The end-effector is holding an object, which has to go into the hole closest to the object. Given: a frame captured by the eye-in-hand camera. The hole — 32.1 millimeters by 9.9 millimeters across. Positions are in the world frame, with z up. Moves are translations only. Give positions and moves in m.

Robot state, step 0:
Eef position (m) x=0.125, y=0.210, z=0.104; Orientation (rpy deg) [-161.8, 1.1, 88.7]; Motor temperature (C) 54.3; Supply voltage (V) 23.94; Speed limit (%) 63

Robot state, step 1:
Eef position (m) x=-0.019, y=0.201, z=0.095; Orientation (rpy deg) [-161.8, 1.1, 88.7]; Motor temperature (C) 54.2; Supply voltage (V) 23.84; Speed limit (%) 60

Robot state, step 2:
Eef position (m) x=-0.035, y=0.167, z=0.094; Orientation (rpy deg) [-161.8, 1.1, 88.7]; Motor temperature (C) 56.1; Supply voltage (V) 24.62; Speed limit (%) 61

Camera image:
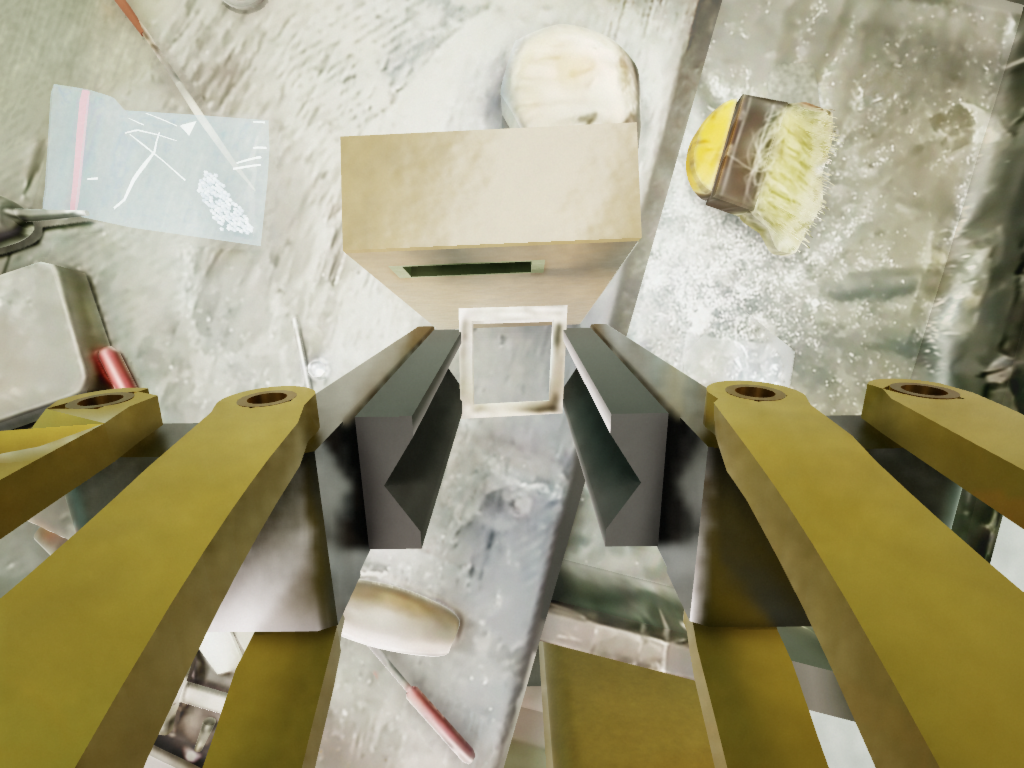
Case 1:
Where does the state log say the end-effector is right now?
x=-0.035, y=0.167, z=0.094
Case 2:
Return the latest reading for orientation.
[-161.8, 1.1, 88.7]
